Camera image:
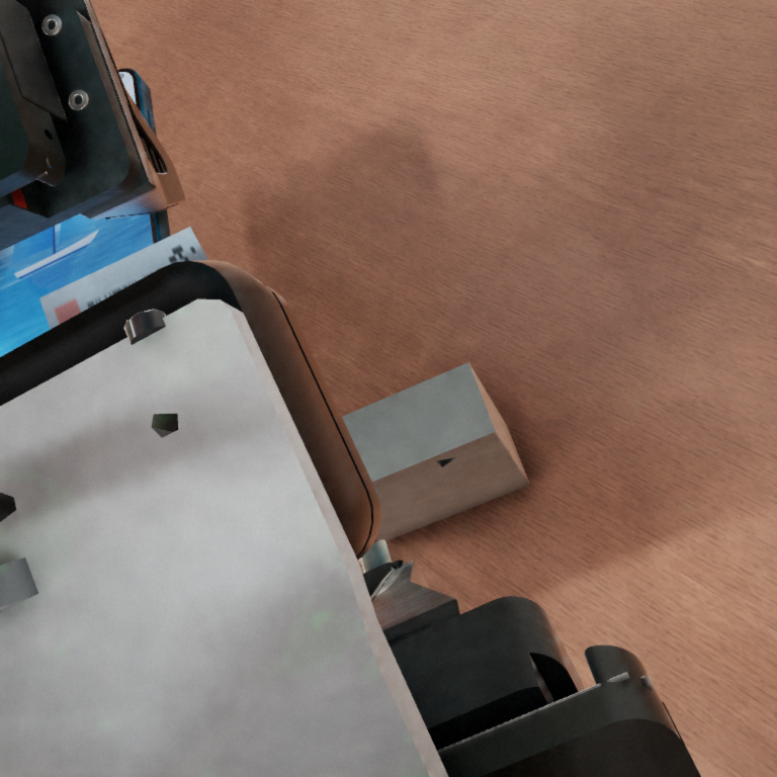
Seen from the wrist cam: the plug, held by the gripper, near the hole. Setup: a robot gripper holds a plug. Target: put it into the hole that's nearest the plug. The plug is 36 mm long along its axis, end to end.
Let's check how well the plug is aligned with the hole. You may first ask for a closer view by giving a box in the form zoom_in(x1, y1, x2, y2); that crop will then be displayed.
zoom_in(270, 440, 450, 620)
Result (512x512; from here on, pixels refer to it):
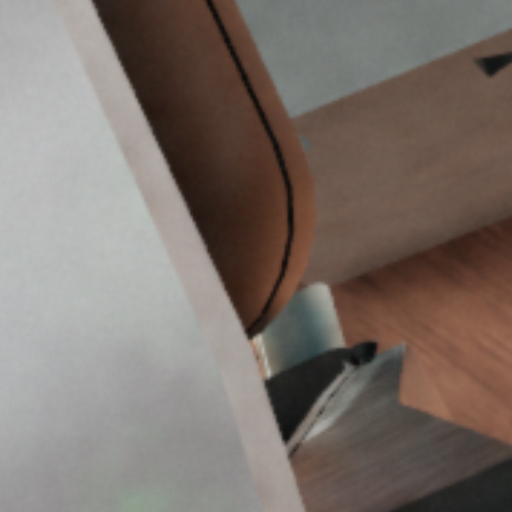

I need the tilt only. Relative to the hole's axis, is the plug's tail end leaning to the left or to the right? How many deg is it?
Left, 0.1 deg

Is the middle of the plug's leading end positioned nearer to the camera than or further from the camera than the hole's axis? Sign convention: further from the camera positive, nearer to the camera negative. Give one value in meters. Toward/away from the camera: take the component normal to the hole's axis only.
-0.0023

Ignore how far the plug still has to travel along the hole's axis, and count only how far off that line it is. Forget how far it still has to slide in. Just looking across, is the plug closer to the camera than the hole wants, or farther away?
closer

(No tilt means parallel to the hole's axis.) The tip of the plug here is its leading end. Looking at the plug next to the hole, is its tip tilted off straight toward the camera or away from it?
Its tip is tilted off away from the camera.

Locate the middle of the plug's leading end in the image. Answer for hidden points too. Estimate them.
(288,301)

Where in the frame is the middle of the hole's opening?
(253,161)

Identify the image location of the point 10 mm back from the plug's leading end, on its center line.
(313,394)

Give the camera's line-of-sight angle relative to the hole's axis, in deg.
69.1 deg

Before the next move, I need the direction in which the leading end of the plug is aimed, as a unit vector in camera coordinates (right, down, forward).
[-0.25, -0.72, 0.65]

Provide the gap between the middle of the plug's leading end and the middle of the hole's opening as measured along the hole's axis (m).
0.0154 m

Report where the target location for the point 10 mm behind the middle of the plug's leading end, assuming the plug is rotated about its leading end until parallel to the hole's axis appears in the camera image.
(316,403)

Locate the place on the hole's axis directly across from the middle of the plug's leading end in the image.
(293,307)

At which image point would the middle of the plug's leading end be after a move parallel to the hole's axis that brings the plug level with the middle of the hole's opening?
(247,154)
